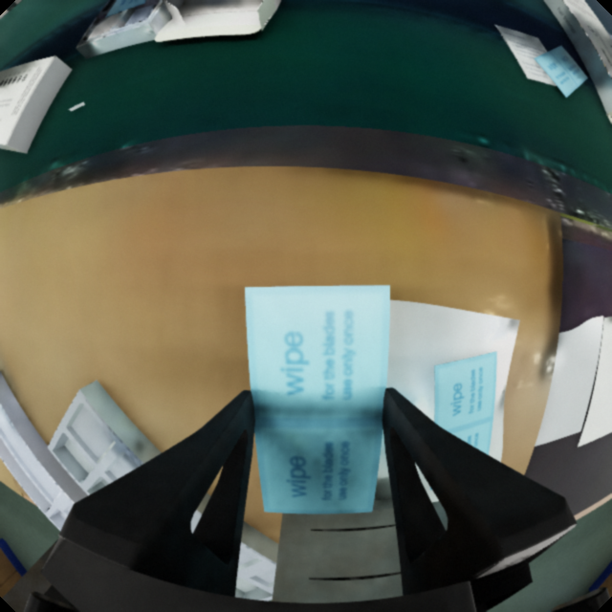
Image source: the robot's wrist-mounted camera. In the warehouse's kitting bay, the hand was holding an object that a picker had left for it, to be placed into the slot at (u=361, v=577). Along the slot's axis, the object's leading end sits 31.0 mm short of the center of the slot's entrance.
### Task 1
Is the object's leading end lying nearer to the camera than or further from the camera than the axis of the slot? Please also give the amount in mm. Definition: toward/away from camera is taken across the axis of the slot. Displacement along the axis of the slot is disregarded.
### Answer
21.4 mm further
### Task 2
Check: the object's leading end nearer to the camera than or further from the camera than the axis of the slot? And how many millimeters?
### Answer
21.4 mm further
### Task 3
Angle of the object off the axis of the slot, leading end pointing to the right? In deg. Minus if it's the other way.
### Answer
1
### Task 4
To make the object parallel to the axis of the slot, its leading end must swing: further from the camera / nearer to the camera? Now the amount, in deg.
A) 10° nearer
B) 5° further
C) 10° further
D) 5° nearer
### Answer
C
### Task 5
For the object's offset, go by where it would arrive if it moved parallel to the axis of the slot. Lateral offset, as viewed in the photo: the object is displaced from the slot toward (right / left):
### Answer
Left
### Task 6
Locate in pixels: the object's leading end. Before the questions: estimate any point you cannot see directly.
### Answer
[318, 513]
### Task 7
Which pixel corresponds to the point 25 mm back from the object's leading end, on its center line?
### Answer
[318, 476]
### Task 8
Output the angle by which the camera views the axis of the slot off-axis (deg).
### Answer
21
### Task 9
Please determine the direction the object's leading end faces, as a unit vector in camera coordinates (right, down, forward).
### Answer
[0.02, 0.99, 0.12]
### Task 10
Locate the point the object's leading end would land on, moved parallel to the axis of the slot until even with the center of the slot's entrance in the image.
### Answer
[318, 541]
